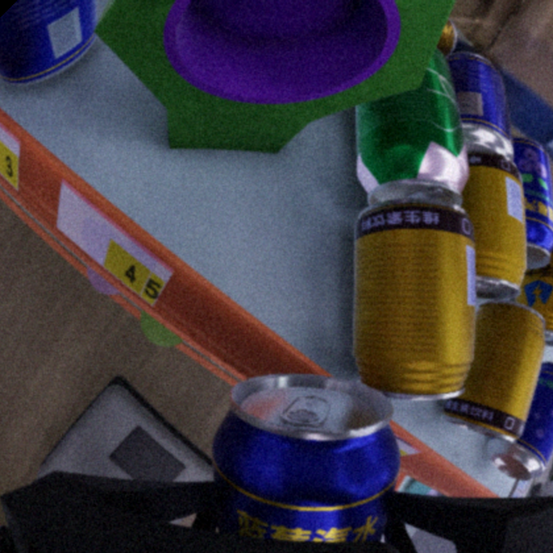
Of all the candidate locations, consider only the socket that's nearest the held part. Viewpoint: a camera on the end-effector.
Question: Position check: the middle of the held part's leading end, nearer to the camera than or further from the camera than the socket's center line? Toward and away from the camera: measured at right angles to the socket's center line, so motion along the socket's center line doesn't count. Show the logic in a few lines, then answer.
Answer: Leading end at (311, 395), socket at (282, 42)
Gap along the axis ≈ 116.4 mm
Pushed straight in, it lands at (287, 81)
Its miss has a component of 39.6 px further from the camera
Scale that way ≈ 1.77 px/mm
Offset = 39.6 / 1.77 = 22.4 mm
Answer: further
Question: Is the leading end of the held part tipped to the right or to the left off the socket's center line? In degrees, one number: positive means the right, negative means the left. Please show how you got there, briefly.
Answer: Leading end at (311, 395)
50 mm back along its center line: (301, 511)
If it were straight, that would be at (323, 514)
The difference has a component of 21.8 px to the left
At about 2.56 px/mm, that's 21.8 / 2.56 = 8.5 mm
Its tail end leans asin(8.5 / 50) = 10° that way, so its leading end points to the right
Answer: 10
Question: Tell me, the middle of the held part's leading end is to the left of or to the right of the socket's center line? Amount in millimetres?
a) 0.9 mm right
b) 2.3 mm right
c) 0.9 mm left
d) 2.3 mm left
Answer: a
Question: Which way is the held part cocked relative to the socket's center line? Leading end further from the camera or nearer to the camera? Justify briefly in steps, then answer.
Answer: If it were straight, the held part would be seen about 107° from end-on
It's seen about 109° from end-on
Its tail end leans 109 - 107 = 2° further from the camera, so its leading end points nearer to the camera
Answer: nearer
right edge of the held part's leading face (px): (390, 399)
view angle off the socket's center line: 42 degrees
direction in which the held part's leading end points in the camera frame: [0.09, -0.99, -0.14]
